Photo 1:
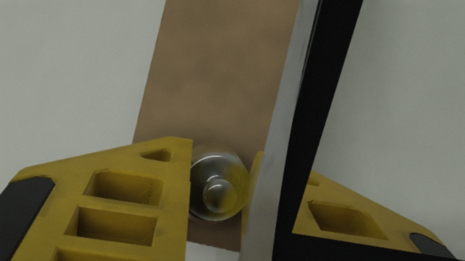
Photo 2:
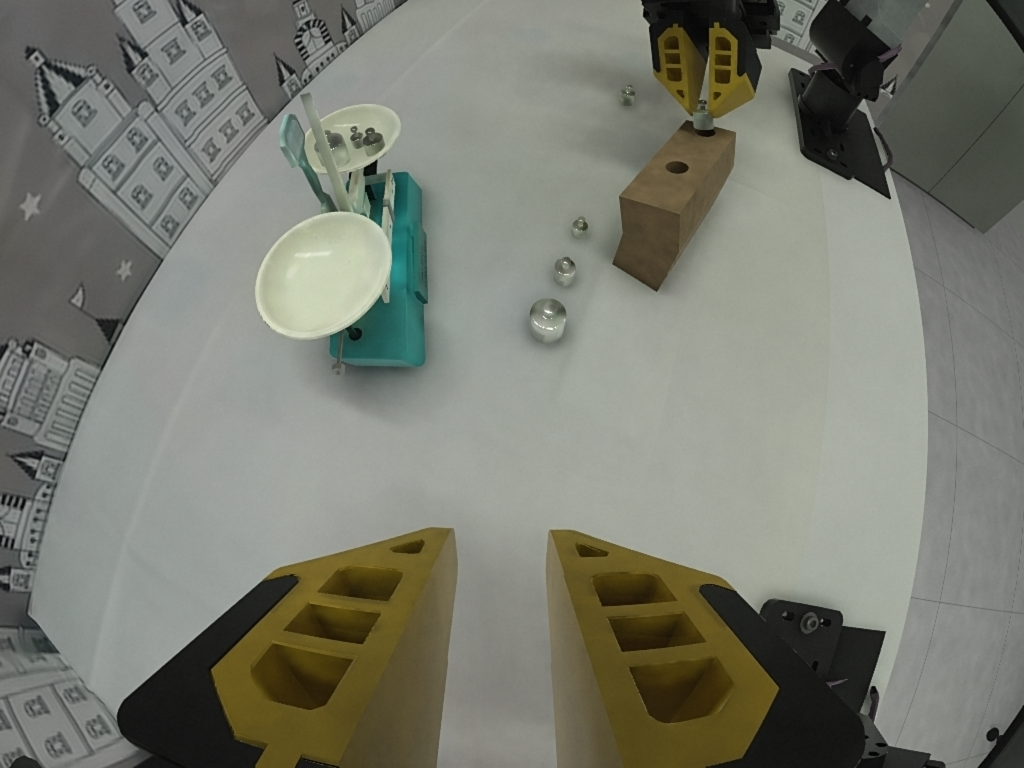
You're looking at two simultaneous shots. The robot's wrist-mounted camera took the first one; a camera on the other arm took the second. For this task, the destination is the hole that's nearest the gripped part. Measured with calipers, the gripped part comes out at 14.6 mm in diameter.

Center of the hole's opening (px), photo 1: (208, 192)
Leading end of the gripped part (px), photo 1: (211, 173)
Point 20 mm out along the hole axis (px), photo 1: (208, 195)
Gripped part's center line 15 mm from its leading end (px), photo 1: (217, 190)
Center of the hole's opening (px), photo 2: (705, 131)
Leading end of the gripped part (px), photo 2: (703, 127)
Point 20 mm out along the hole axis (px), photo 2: (705, 108)
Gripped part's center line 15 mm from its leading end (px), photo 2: (702, 108)
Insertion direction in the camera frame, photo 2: [0.25, 0.50, 0.83]
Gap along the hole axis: 6 mm
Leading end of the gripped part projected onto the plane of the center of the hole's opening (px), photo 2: (703, 134)
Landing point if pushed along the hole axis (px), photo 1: (210, 173)

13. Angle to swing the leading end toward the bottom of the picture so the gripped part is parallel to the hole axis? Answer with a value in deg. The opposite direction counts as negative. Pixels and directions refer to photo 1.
13.3

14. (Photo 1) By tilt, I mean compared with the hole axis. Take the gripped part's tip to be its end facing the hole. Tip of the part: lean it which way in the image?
Right

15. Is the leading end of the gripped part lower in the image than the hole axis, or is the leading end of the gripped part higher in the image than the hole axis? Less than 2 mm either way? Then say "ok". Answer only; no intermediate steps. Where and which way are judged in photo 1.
Higher

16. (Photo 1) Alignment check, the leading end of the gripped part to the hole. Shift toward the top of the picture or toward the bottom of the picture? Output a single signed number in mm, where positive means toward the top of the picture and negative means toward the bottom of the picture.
-4

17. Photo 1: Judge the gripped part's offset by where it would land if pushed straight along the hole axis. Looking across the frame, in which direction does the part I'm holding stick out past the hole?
To the right.

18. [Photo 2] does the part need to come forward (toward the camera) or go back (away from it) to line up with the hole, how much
back, 4 mm

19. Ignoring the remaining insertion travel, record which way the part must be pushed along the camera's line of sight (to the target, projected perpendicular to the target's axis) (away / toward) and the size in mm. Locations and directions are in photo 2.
Away, 4 mm
